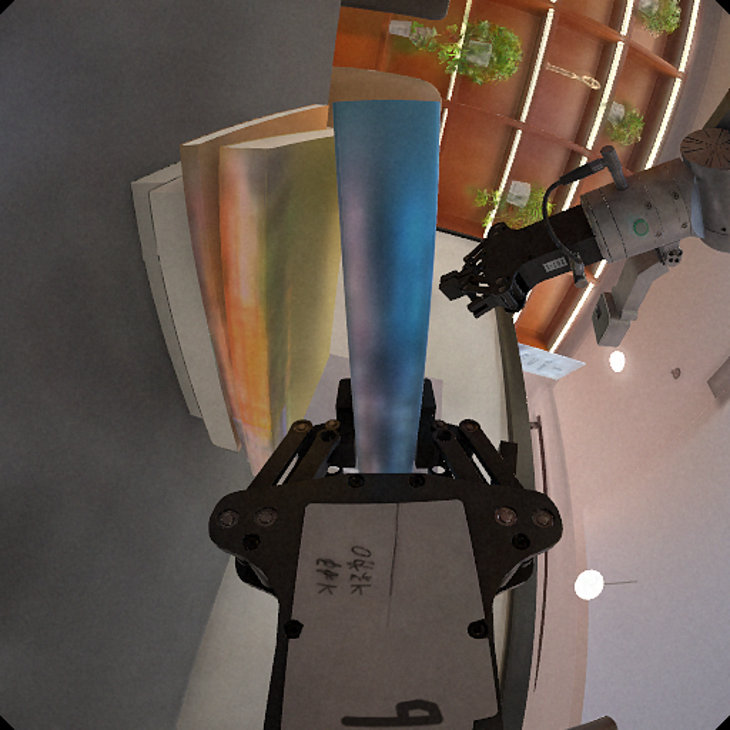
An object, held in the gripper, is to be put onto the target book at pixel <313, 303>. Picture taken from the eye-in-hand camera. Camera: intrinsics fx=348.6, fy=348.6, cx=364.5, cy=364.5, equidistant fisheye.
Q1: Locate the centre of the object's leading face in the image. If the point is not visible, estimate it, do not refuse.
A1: [365, 343]
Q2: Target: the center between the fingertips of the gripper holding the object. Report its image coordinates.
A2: [385, 399]
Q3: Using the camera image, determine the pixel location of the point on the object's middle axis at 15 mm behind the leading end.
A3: [393, 343]
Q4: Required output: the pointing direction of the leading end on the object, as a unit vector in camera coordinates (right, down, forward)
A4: [-1.00, 0.00, 0.05]
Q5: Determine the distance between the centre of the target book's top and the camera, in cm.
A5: 22.8 cm
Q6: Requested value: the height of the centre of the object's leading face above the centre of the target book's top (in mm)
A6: 41
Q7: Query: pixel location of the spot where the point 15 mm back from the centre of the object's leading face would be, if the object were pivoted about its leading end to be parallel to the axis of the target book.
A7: [392, 350]
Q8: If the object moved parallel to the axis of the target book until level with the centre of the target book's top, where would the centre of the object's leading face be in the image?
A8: [293, 327]
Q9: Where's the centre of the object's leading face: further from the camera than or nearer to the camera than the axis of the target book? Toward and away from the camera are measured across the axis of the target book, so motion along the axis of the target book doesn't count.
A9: nearer
